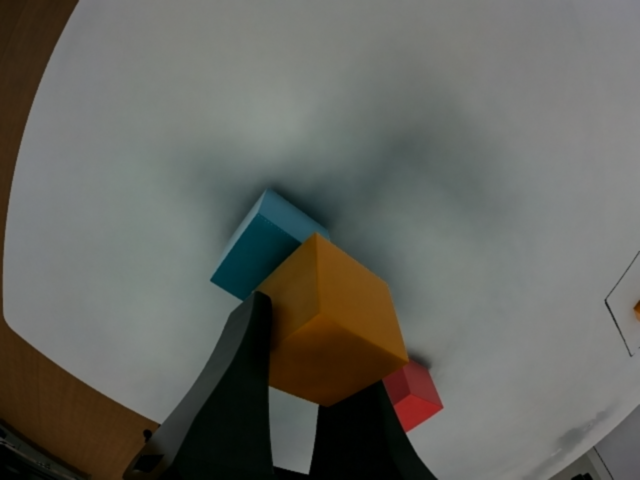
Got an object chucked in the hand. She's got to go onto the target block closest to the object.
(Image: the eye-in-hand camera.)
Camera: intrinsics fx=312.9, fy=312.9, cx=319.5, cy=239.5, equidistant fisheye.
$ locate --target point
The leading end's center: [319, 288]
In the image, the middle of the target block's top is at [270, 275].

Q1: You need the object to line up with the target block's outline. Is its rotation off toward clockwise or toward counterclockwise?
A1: It's off toward clockwise.
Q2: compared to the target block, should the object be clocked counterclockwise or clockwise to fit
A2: counterclockwise
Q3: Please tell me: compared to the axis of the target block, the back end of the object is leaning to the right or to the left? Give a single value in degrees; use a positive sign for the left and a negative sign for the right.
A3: 1
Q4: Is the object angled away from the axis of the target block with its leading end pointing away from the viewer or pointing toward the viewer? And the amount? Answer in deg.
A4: Toward, 9 deg
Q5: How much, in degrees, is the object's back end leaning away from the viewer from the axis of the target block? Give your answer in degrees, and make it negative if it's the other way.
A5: 9
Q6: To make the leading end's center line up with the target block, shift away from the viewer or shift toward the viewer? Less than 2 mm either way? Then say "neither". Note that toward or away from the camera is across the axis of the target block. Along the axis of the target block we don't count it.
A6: neither
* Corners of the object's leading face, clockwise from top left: [251, 291], [315, 229], [387, 283], [322, 331]
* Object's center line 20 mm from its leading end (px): [321, 325]
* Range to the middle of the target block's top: 13.5 cm
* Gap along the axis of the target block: 8.4 mm
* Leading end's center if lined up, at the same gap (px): [268, 285]
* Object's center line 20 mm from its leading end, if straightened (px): [322, 319]
